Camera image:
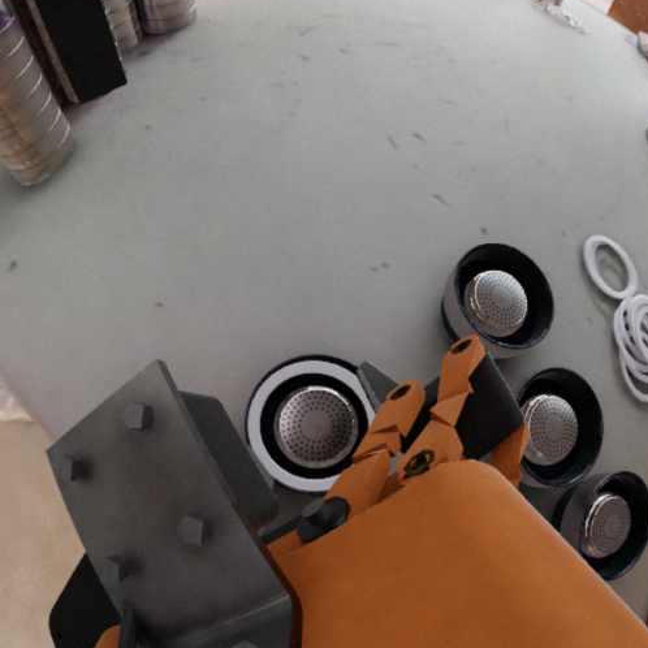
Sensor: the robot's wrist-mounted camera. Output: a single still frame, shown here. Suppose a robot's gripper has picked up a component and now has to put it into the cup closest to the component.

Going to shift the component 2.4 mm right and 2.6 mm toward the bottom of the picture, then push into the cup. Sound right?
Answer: No. That move goes the wrong way. Tilt the component's upper end 9 deg right and 15 deg toward the top of the picture, pivoting on its lower end. Move the component 2.4 mm right and 2.6 mm toward the top of the picture. Then guide it straight in.

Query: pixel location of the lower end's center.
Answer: (313, 427)

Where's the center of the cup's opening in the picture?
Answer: (317, 423)

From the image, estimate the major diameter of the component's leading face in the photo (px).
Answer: 133

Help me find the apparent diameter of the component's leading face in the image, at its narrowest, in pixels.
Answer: 128

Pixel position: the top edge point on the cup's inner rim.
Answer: (317, 356)

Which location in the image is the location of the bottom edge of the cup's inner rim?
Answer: (317, 493)

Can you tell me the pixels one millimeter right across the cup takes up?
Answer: 2.2

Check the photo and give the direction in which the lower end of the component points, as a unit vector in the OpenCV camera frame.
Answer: [0.13, 0.10, 0.99]

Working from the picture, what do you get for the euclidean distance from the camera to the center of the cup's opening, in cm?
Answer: 18.5 cm

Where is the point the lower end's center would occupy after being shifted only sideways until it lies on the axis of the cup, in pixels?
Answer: (318, 421)

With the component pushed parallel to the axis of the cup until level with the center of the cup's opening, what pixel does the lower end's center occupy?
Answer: (312, 429)
